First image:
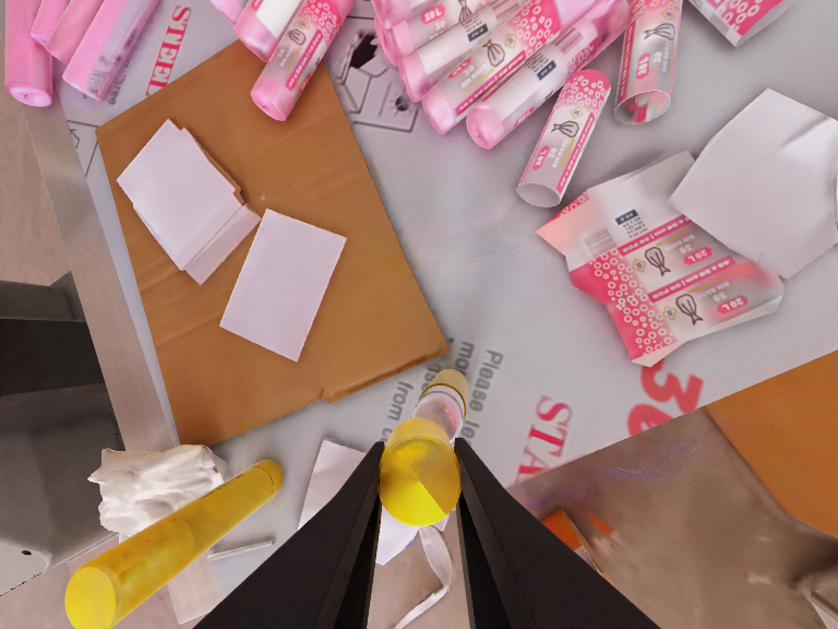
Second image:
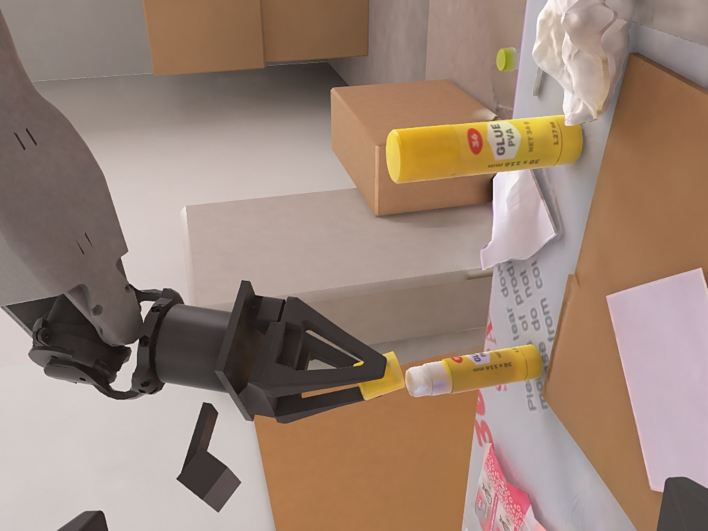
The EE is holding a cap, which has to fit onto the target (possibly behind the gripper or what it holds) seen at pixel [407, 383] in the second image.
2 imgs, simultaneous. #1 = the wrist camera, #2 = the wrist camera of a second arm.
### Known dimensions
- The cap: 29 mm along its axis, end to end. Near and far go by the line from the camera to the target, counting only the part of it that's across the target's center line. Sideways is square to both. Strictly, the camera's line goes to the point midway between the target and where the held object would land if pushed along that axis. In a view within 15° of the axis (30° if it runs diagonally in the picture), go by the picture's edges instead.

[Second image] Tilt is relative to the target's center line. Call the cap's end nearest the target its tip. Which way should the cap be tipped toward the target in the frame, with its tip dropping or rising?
dropping
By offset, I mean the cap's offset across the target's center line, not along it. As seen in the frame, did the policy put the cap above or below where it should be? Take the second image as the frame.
Above
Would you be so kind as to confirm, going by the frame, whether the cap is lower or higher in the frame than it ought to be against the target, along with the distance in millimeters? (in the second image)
Higher, 10.6 mm
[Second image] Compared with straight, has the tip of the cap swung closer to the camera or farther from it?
closer
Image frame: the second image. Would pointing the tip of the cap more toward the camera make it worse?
Yes
